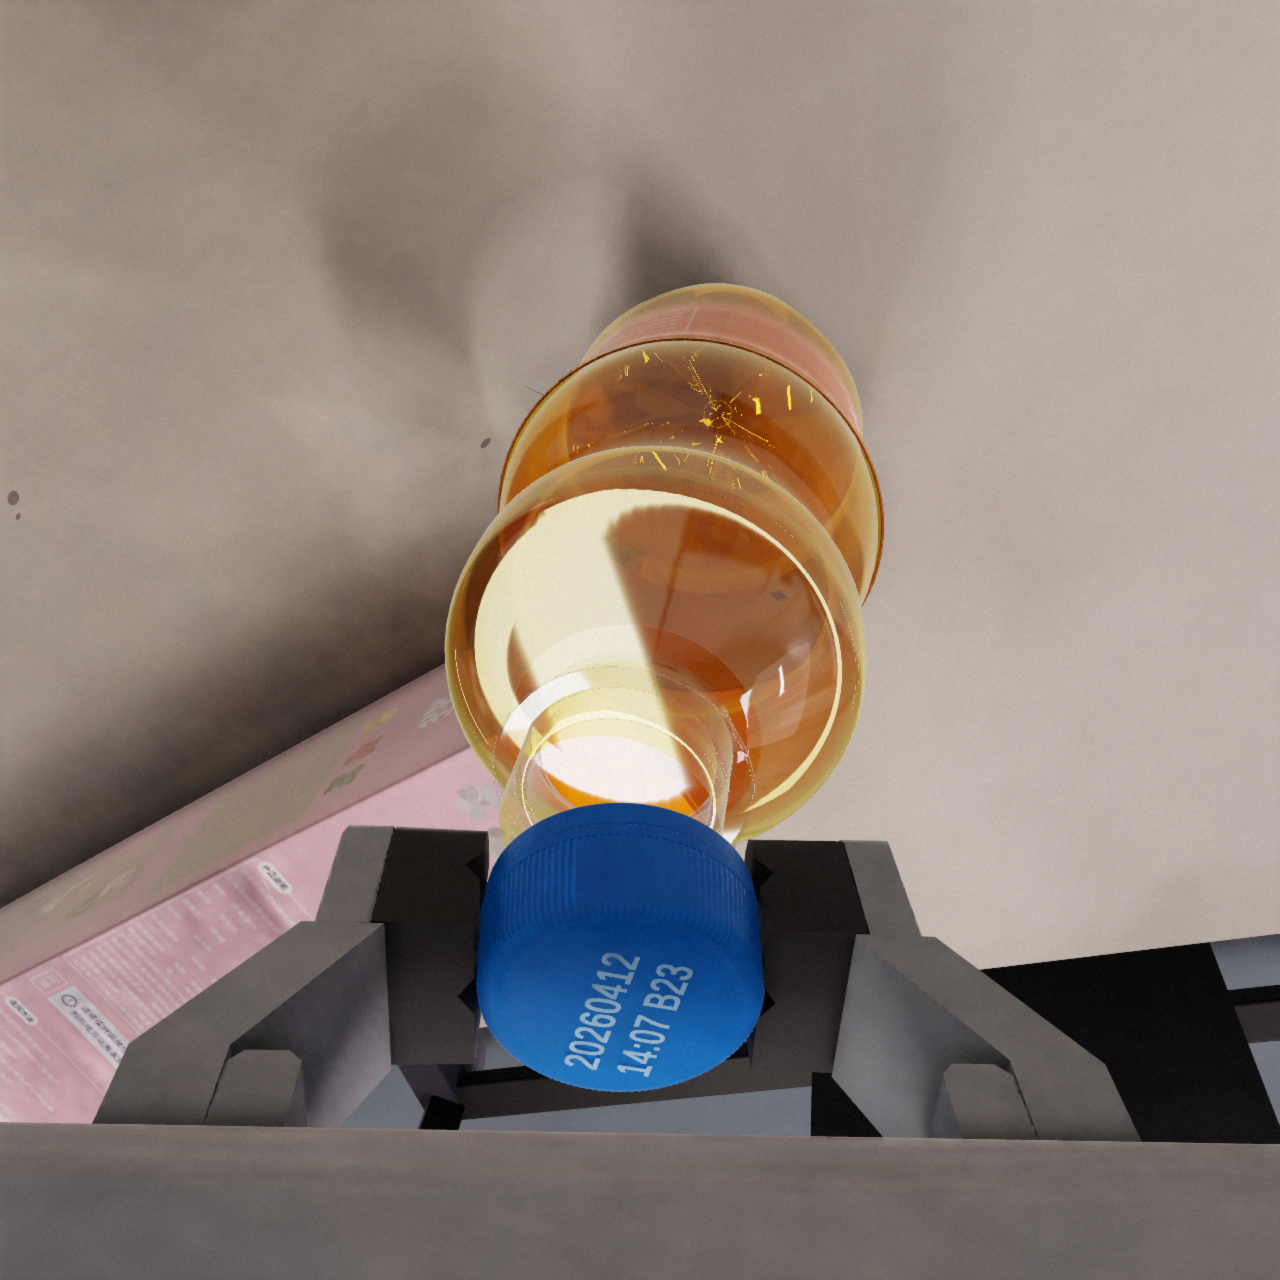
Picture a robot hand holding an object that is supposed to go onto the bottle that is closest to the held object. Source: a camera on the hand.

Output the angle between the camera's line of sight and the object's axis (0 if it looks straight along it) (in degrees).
46
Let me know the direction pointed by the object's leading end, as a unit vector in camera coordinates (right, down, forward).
[-0.01, -0.56, 0.83]
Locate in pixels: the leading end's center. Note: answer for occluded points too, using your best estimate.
(620, 900)
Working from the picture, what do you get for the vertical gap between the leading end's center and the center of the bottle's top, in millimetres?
17.6
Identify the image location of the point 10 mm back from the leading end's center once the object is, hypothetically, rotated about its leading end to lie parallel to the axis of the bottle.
(605, 967)
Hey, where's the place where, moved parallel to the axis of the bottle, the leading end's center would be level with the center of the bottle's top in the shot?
(643, 801)
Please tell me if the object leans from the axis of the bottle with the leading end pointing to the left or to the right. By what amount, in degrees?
9 deg left
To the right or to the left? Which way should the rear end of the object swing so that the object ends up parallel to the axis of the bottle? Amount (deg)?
9 deg left
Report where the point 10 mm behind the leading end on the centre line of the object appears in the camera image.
(620, 975)
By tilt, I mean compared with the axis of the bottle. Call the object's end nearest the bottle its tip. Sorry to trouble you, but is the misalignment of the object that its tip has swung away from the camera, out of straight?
No
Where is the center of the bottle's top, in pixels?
(617, 800)
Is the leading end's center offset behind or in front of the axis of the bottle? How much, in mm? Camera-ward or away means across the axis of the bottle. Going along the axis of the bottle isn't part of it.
0.7 mm in front
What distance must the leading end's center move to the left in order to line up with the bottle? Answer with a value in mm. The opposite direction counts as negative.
2.9
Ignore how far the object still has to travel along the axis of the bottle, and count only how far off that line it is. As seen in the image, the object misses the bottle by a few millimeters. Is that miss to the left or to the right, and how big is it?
To the right, 2.9 mm
